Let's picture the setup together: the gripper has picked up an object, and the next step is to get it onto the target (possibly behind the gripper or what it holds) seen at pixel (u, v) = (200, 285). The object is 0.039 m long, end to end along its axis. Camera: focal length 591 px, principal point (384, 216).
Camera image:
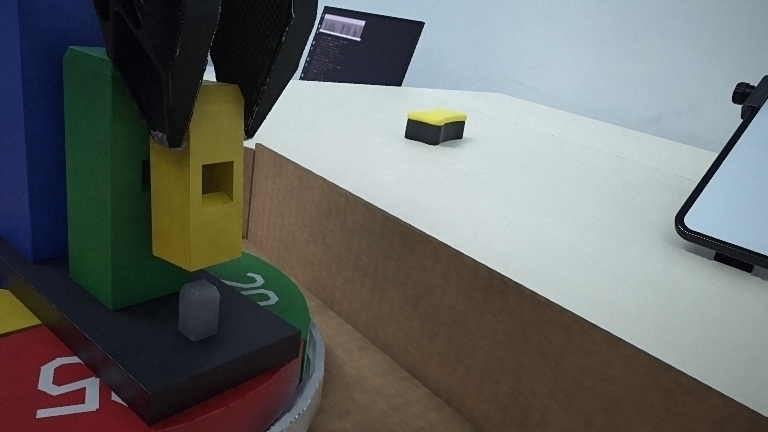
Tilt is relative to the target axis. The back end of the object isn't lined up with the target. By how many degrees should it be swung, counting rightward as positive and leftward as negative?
+2.6°

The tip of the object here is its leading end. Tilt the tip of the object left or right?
Left

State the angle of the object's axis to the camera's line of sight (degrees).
69.4°

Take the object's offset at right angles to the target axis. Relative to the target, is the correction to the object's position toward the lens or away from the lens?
Toward the lens

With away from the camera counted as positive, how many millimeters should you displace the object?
-3.1 mm

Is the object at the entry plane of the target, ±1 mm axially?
No

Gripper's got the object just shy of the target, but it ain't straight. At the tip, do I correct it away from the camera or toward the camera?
Away

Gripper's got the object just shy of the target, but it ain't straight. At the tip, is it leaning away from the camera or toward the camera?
Toward

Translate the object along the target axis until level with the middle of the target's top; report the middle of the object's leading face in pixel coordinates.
(196, 278)

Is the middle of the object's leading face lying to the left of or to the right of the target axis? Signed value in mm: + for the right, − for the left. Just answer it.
-0.8

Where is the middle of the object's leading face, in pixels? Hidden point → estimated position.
(197, 256)

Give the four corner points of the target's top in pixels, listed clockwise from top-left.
(181, 283), (203, 277), (218, 286), (196, 293)

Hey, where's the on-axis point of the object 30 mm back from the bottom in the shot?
(197, 124)
